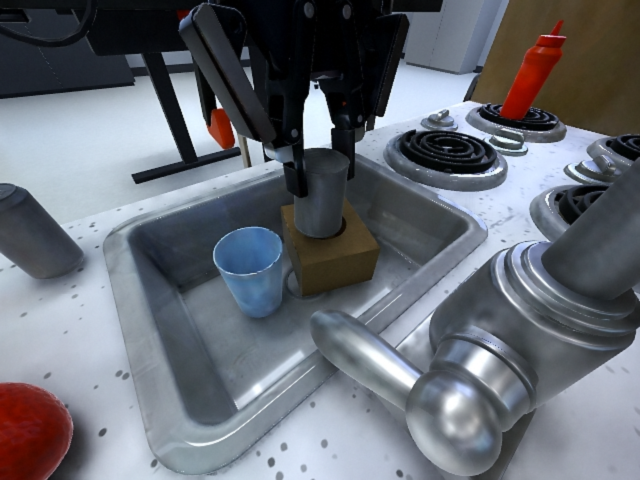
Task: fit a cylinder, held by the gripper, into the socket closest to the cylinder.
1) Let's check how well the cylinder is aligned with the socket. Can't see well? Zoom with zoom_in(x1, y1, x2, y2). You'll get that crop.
zoom_in(230, 110, 380, 260)
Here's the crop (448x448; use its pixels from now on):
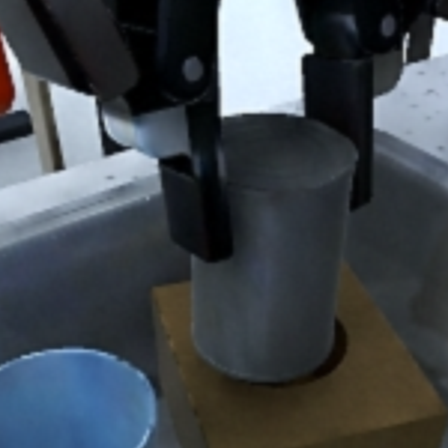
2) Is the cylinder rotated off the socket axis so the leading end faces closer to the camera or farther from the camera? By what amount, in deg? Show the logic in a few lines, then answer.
If it were straight, the cylinder would be seen about 50° from end-on
It's seen about 50° from end-on
Its tail end leans 50 - 50 = 0°
Final answer: 0°
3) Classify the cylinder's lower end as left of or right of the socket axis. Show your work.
Leading end at [262, 334], socket at [275, 337]
Gap along the axis ≈ 5.8 mm
Pushed straight in, it lands at [262, 348]
Its miss has a component of 13.0 px left
Scale that way ≈ 3.17 px/mm
Offset = 13.0 / 3.17 = 4.1 mm
Final answer: Left
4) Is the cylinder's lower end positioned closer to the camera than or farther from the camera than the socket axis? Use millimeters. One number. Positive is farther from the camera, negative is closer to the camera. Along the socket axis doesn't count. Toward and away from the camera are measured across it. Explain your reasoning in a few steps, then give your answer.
Leading end at [262, 334], socket at [275, 337]
Gap along the axis ≈ 5.8 mm
Pushed straight in, it lands at [262, 348]
Its miss has a component of 11.8 px closer to the camera
Scale that way ≈ 2.06 px/mm
Offset = 11.8 / 2.06 = 5.7 mm
Final answer: -5.7
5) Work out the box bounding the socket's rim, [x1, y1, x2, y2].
[203, 294, 347, 387]
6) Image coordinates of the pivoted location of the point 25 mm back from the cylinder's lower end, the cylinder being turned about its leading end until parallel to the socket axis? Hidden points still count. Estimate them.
[264, 266]
